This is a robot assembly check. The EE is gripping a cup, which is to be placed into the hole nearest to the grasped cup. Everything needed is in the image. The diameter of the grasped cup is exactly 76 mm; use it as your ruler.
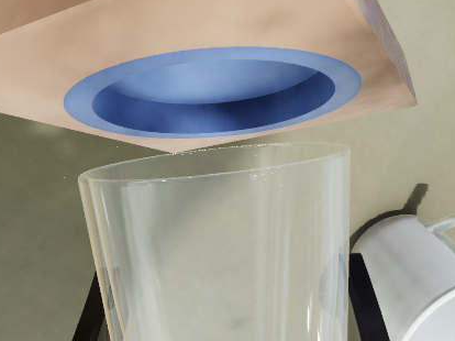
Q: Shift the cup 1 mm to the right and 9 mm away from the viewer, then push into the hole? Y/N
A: No. Swing the cup's rear end 15.4° toward the viewer, pivoting on its leading end. Then make that move, and guide it straight in.
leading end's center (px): (215, 157)
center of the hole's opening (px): (215, 104)
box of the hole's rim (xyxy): [91, 59, 335, 133]
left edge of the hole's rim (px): (95, 113)
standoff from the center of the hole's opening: 18 mm
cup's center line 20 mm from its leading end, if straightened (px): (220, 233)
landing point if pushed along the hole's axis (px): (211, 97)
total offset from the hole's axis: 9 mm
